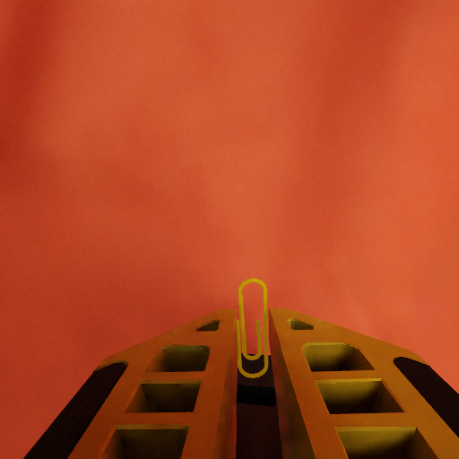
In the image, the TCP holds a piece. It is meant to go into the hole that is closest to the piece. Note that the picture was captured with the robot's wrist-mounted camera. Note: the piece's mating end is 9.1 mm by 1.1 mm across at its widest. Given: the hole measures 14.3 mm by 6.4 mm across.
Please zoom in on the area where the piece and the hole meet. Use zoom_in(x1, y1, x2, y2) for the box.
zoom_in(180, 280, 340, 440)
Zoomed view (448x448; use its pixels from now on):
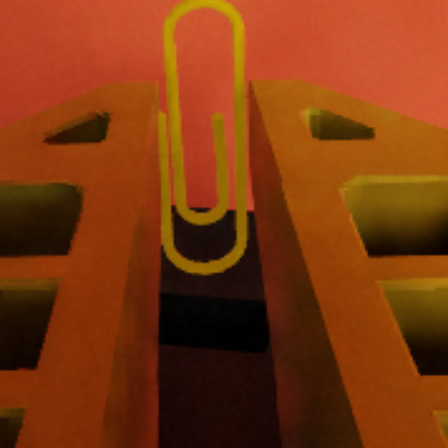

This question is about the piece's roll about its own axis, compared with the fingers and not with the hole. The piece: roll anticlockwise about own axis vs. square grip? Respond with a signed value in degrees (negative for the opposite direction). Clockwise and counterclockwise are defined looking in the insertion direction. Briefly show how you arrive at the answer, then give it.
Across its leading end, its midline runs from (175, 274) to (236, 270)
Square in the fingers, that would run from (175, 273) to (236, 271)
So it's rolled about 2° anticlockwise
So: 2

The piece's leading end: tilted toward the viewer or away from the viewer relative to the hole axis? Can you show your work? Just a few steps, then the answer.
Leading end at (206, 272)
30 mm back along its center line: (193, 41)
If it were straight, that would be at (195, 70)
The difference has a component of 31.6 px away from the viewer
At about 7.66 px/mm, that's 31.6 / 7.66 = 4.1 mm
Its back end leans asin(4.1 / 30) = 8° that way, so its leading end points toward the viewer
So: toward

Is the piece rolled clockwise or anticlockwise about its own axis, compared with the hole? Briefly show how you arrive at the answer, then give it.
Across its leading end, its midline runs from (175, 274) to (236, 270)
Matched to the hole, that would run from (176, 270) to (236, 274)
So it's rolled about 9° anticlockwise
So: anticlockwise

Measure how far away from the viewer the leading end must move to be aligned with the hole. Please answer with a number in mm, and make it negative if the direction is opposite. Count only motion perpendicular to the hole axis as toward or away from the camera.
1.9

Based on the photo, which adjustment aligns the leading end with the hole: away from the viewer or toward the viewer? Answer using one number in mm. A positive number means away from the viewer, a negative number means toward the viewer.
1.9
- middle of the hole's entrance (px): (209, 322)
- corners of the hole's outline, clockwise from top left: (151, 291), (272, 301), (271, 354), (144, 342)
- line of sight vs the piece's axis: 42°
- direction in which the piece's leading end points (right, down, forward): [0.07, 0.91, 0.41]
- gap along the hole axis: 12.3 mm
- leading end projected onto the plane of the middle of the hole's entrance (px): (209, 338)
